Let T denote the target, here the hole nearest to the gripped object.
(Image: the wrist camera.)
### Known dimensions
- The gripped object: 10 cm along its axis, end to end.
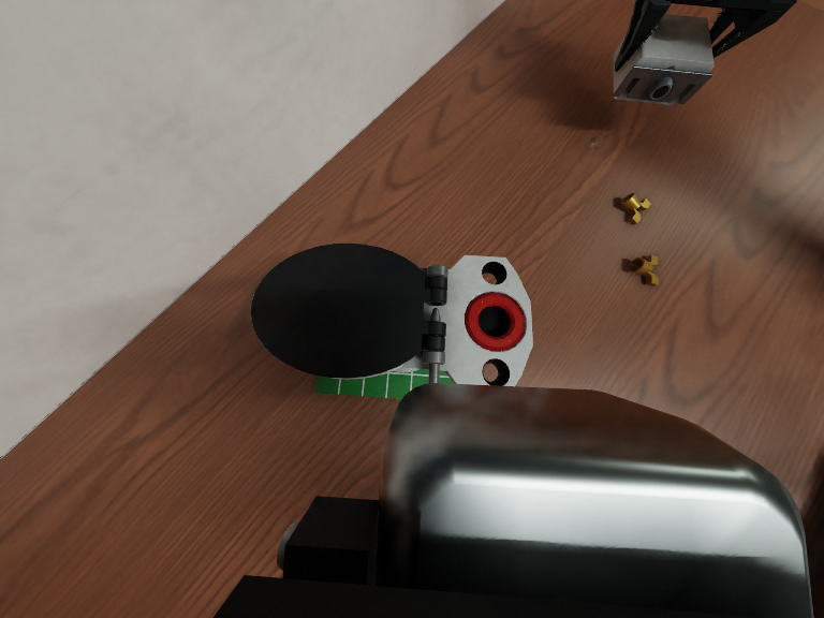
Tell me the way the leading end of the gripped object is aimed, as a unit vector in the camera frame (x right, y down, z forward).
[0.05, -0.97, 0.24]
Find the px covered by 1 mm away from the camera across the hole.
0.4
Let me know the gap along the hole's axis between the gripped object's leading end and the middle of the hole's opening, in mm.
2.9 mm
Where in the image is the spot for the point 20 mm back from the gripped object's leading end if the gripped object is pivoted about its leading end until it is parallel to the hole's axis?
(434, 341)
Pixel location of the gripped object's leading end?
(435, 307)
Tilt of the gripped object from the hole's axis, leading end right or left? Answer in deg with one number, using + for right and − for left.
-1
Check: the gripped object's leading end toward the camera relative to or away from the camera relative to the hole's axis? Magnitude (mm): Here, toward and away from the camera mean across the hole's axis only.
Unclear from this view: probably between 7.0 mm toward and 4.0 mm away. I'd look again from closer, or from another side.
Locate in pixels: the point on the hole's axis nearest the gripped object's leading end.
(435, 308)
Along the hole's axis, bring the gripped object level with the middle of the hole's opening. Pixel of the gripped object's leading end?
(435, 302)
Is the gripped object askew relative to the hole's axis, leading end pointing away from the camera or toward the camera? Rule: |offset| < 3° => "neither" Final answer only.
neither
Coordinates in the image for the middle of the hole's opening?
(436, 303)
